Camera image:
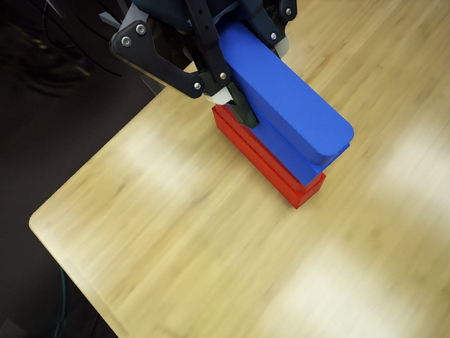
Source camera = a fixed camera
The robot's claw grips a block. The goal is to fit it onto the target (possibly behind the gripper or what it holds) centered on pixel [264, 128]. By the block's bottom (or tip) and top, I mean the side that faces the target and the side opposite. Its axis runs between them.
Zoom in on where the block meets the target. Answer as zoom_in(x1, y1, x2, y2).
zoom_in(170, 0, 410, 240)
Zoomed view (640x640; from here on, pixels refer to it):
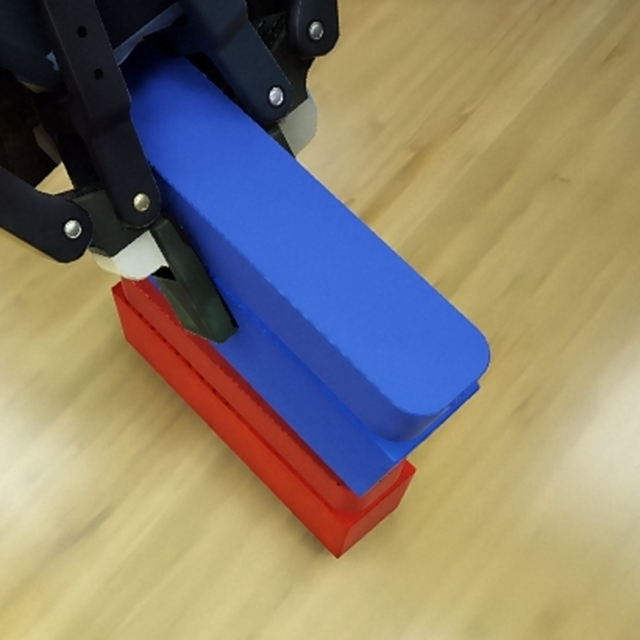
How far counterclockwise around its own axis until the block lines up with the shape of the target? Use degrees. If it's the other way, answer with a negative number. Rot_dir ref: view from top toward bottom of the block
-1
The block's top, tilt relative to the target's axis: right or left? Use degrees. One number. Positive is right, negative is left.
6
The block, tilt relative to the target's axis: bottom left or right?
Left
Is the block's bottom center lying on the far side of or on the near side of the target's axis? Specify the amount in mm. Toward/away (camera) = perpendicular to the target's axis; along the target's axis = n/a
0.1 mm to the near side
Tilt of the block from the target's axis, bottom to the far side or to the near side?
Far side
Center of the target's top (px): [252, 343]
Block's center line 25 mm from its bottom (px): [260, 278]
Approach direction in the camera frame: [0.12, 0.38, 0.92]
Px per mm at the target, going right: 3.0
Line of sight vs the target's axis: 30°
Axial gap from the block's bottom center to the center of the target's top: 16.1 mm
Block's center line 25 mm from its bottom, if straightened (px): [251, 270]
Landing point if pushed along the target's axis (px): [251, 343]
